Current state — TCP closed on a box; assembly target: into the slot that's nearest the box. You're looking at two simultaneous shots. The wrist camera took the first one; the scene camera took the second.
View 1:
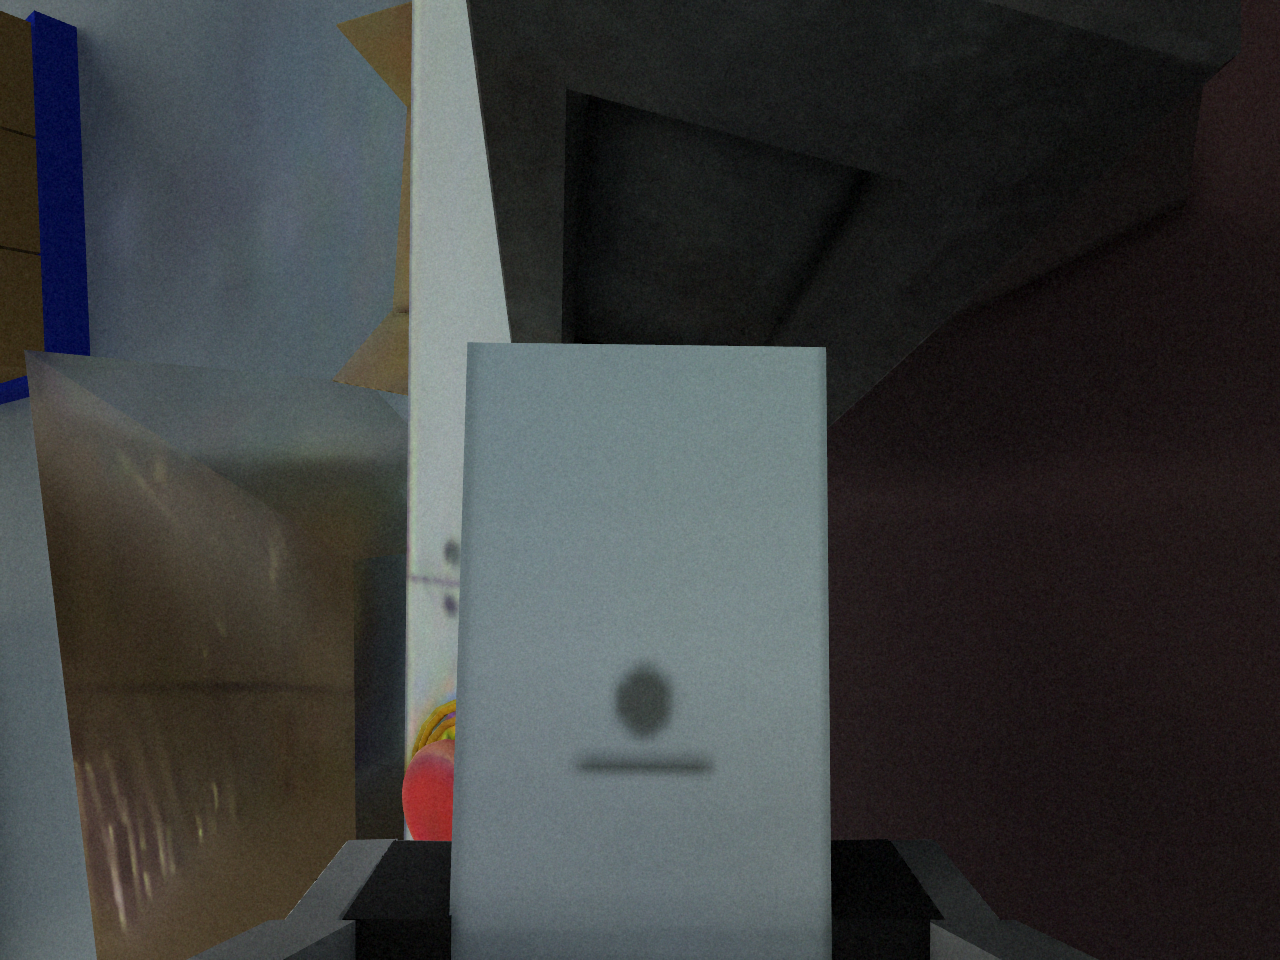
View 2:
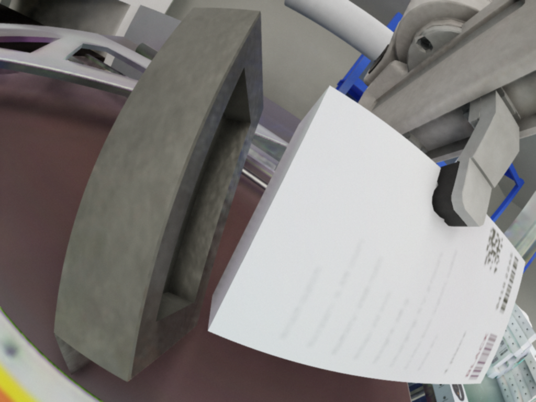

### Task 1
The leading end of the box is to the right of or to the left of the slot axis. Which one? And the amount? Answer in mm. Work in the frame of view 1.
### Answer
Left, 2 mm
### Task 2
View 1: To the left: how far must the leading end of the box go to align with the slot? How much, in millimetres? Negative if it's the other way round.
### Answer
-2
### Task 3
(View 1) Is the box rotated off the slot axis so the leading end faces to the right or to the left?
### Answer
Left
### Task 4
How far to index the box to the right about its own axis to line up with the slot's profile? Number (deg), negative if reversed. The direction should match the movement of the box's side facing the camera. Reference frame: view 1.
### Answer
5
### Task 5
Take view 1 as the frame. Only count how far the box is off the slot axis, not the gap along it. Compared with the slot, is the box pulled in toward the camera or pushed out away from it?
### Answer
Pulled in
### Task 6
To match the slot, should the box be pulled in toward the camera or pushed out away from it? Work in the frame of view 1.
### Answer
Pushed out
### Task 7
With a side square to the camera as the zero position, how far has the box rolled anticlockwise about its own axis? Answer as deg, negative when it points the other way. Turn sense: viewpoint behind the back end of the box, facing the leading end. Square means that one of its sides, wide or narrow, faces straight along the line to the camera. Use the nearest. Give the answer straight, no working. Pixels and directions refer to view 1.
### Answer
-1
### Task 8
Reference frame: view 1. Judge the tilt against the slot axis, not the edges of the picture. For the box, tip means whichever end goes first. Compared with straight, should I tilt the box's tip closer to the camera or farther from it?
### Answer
Farther from the camera.
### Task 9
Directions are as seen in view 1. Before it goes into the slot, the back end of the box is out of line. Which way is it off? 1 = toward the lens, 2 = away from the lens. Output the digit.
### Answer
2
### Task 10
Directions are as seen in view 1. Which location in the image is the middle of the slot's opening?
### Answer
(677, 318)
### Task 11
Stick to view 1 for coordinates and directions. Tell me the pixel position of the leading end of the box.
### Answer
(642, 415)
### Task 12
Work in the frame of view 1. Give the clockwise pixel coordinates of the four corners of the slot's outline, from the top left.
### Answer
(566, 88), (908, 182), (731, 430), (560, 387)
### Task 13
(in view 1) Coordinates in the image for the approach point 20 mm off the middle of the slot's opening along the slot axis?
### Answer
(648, 437)
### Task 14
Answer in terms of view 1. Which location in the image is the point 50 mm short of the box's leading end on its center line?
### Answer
(638, 767)
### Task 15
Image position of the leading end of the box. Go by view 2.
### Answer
(264, 202)
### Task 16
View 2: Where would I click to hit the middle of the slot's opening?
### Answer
(212, 194)
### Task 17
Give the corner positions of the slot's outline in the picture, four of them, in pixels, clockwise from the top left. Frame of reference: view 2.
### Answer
(244, 67), (250, 123), (194, 302), (155, 321)
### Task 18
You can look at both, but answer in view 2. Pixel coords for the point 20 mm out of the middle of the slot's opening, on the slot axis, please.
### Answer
(269, 210)
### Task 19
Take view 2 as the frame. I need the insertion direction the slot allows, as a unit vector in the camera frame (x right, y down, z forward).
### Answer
[-0.96, -0.26, 0.06]
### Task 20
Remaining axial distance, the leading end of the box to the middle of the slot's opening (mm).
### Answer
18 mm
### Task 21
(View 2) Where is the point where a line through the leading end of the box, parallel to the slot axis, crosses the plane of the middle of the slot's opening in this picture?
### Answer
(213, 188)
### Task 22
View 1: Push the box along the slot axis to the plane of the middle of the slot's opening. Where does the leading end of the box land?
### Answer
(667, 310)
